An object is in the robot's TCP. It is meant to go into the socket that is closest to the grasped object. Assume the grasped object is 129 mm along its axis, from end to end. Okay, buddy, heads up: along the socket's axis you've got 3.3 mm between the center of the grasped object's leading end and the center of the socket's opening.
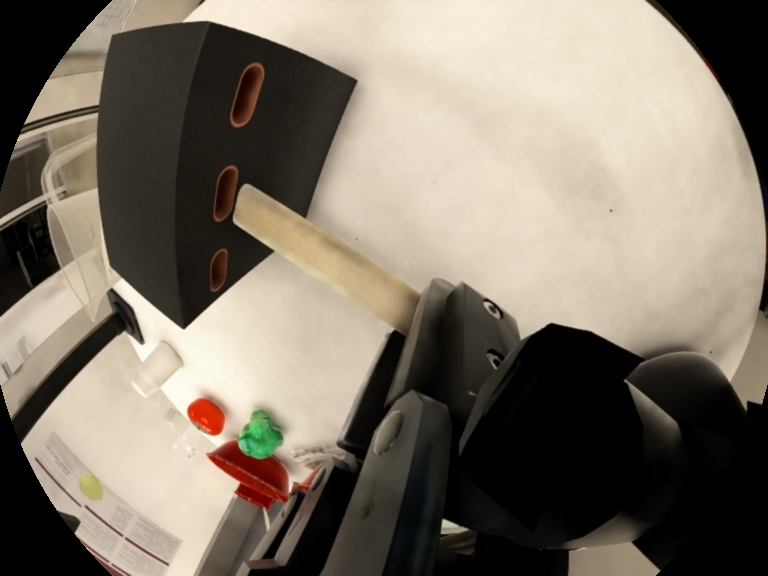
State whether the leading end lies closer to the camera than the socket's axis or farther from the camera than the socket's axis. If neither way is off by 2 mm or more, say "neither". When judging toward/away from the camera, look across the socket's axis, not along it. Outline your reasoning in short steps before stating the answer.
Leading end at (239, 202), socket at (225, 194)
Gap along the axis ≈ 3.3 mm
Pushed straight in, it lands at (231, 198)
Its miss has a component of 7.0 px farther from the camera
Scale that way ≈ 1.92 px/mm
Offset = 7.0 / 1.92 = 3.6 mm
Final answer: Farther
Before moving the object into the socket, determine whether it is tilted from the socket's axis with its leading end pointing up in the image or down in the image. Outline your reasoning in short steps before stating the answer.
Leading end at (239, 202)
50 mm back along its center line: (388, 300)
If it were straight, that would be at (398, 282)
The difference has a component of 20.3 px down in the image
At about 3.94 px/mm, that's 20.3 / 3.94 = 5.2 mm
Its tail end leans asin(5.2 / 50) = 6° that way, so its leading end points up in the image
Final answer: Up
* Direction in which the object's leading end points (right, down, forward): [-0.84, -0.54, -0.05]
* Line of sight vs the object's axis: 58 deg
